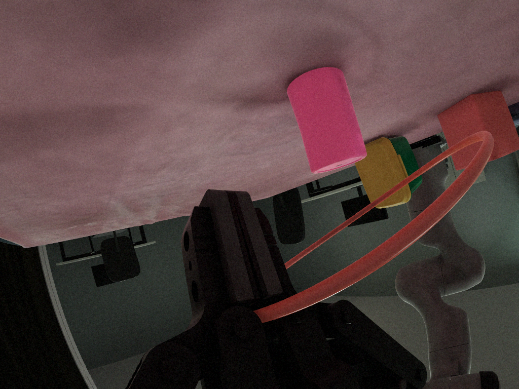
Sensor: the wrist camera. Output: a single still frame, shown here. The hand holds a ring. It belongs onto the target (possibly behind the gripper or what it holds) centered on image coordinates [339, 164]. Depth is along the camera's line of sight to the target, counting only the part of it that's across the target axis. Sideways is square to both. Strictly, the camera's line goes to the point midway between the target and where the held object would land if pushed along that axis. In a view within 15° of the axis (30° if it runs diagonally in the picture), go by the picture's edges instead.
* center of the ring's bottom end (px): (356, 223)
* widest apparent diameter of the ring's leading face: 324 px
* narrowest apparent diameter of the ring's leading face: 41 px
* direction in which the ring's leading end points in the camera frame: [-0.53, -0.82, 0.22]
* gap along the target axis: 28.8 mm
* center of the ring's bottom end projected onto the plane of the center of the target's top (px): (339, 165)
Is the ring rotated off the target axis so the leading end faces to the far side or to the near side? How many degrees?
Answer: 1.6° to the far side
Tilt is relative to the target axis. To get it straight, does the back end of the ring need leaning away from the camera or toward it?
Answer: Away from the camera
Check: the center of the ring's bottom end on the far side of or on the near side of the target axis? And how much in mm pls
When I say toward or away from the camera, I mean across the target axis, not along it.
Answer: Hard to tell from this view: somewhere between 1.0 mm to the far side and 18.0 mm to the far side. I'd look again from closer, or from another side.
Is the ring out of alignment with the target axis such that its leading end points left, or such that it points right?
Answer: left
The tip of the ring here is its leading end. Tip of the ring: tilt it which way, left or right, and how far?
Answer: 18.9° to the right
